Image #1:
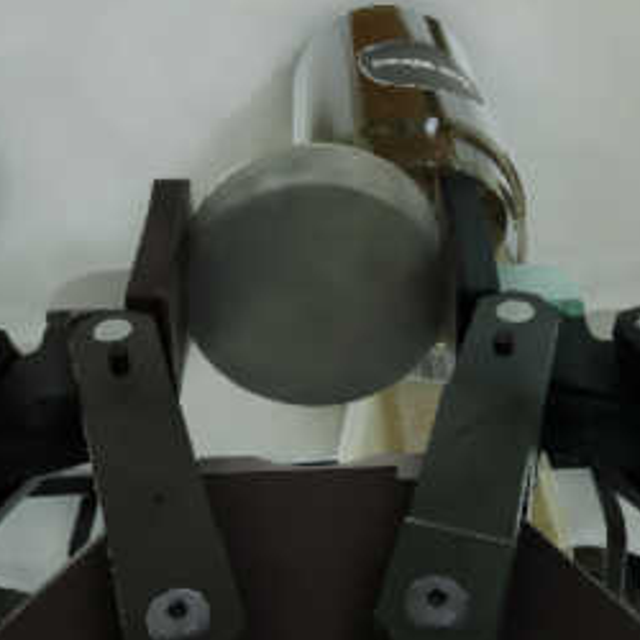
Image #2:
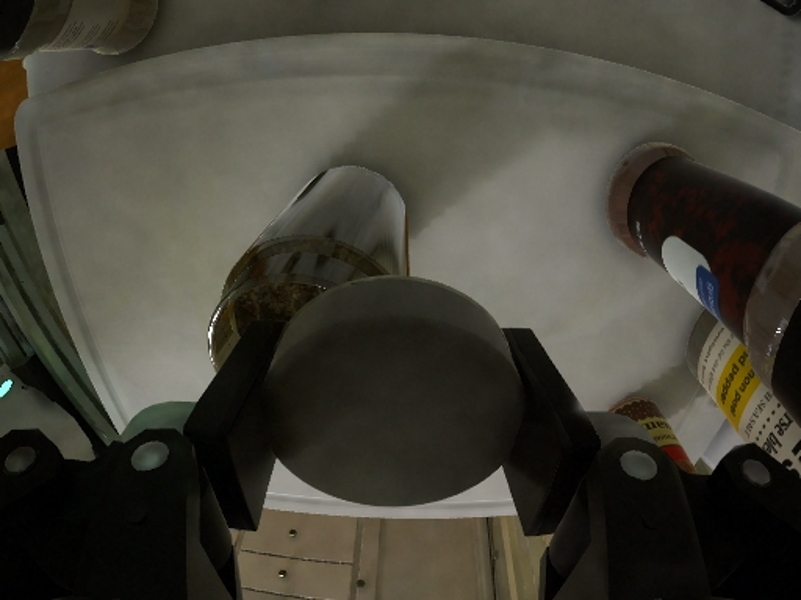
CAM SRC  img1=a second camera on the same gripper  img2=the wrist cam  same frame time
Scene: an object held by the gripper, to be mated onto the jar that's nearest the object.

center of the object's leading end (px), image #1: (315, 258)
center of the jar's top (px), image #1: (417, 254)
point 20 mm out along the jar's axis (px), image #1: (430, 313)
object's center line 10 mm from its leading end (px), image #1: (315, 289)
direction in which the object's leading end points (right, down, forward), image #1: [-0.01, -0.45, 0.89]
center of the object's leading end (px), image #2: (392, 383)
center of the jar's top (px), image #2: (299, 364)
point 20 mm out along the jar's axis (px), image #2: (275, 443)
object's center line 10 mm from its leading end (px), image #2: (392, 421)
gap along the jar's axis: 2 mm
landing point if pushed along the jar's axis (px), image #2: (392, 375)
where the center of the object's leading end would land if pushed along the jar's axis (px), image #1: (315, 251)
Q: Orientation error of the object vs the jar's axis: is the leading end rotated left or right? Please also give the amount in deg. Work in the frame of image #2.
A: 1° left
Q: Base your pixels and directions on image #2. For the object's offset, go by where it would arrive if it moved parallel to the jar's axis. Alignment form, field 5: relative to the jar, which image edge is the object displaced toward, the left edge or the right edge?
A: Right edge
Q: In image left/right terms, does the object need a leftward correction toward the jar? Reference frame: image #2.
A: Yes
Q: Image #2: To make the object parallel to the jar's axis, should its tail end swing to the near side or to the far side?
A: far side
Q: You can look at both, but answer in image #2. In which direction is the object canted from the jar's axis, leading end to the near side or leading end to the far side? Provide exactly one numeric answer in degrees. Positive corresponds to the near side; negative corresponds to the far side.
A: -2
